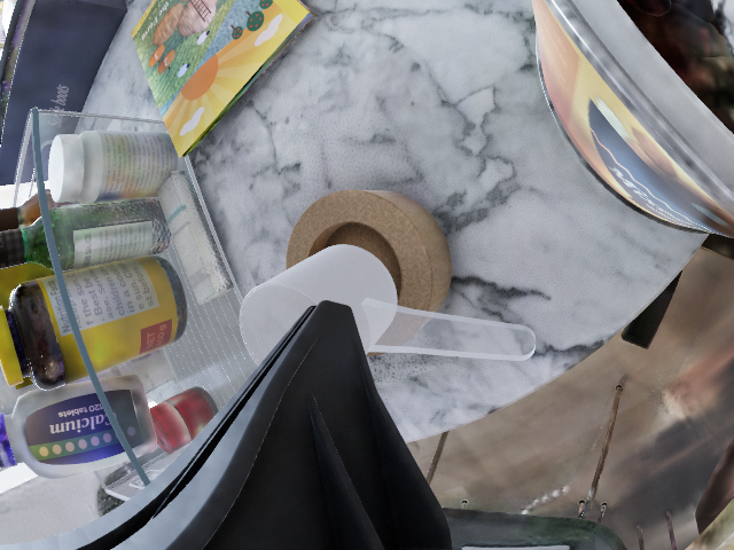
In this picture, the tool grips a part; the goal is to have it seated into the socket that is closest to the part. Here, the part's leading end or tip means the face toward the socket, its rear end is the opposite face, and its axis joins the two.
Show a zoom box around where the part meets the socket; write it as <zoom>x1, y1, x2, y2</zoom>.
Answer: <zoom>220, 180, 470, 430</zoom>
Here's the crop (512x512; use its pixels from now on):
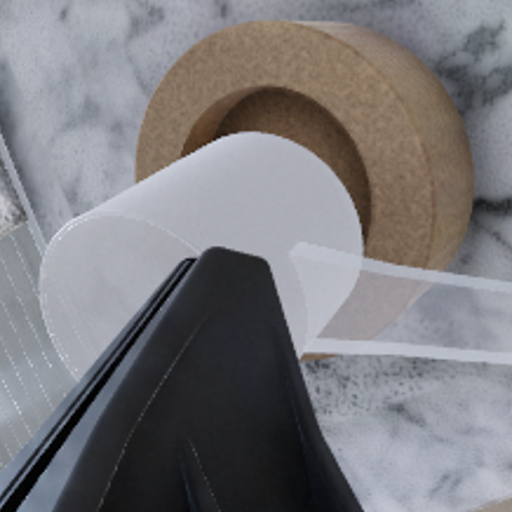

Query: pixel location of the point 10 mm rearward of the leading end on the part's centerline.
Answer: [248, 246]

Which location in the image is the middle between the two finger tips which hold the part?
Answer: [221, 259]

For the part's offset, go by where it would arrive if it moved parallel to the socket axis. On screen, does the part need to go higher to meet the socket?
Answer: Yes

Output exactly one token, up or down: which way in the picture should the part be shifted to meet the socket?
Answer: up

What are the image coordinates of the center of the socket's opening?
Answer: [267, 197]

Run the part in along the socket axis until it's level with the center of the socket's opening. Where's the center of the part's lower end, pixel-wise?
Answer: [283, 222]

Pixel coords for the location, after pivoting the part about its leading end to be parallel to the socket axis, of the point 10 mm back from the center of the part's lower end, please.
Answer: [246, 238]

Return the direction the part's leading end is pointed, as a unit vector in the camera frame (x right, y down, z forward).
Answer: [0.43, -0.35, 0.83]

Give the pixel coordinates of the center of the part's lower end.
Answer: [271, 227]
